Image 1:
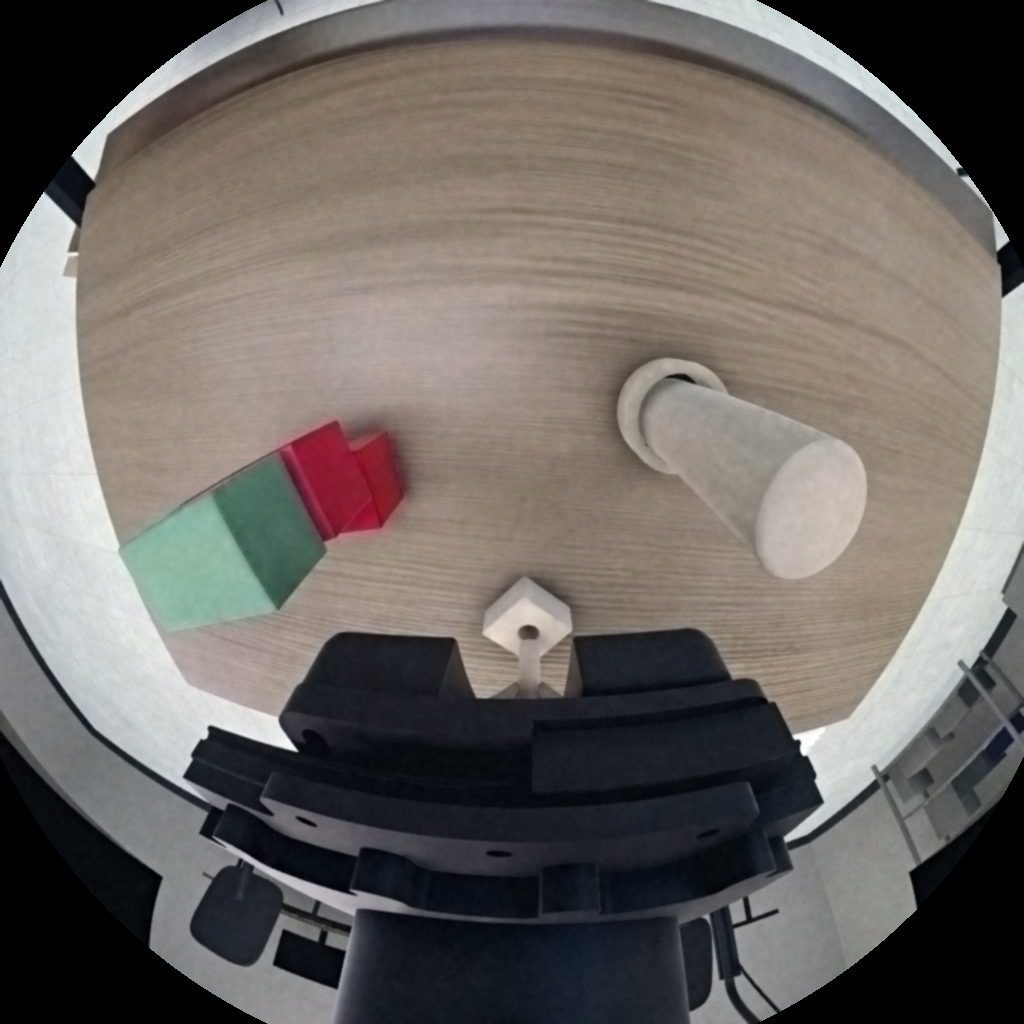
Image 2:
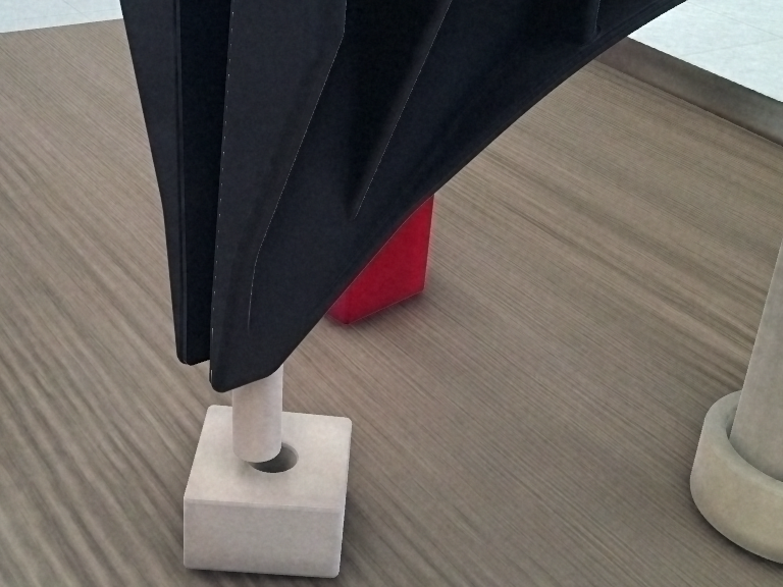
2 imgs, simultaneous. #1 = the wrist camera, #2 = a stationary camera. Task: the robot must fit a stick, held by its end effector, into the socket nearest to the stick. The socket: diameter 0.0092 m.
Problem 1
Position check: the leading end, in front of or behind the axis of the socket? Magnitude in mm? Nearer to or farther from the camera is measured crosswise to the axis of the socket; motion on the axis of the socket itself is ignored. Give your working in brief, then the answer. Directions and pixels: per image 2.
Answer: Image 2: leading end at (256, 448), socket at (272, 455)
Image 1: leading end at (529, 645), socket at (528, 633)
Let g be the gap along the axis, d the offset away from image 2's camera, and s the offset to the right in image 2
s ≈ -3.0 mm
In image 2 it looks 1.2 mm out along the axis: 0.8 g + 0.6 d = 1.2
In image 1 it looks 5.3 mm out along the axis: 0.68 g - 0.42 d - 0.6 s = 5.3
Solving: g = 3.5 mm, d = -2.7 mm
=> 2.7 mm in front
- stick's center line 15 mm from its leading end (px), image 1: (529, 670)
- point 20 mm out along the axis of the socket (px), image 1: (528, 666)
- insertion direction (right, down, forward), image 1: [0.04, -0.42, 0.91]
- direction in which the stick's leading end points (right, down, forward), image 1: [0.04, -0.44, 0.90]
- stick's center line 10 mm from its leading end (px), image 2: (257, 404)
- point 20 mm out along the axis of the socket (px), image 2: (276, 366)
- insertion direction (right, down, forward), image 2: [-0.08, 0.87, 0.49]
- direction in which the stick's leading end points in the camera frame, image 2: [-0.06, 0.86, 0.50]
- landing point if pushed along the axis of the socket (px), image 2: (256, 463)
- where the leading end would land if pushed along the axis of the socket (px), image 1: (529, 640)
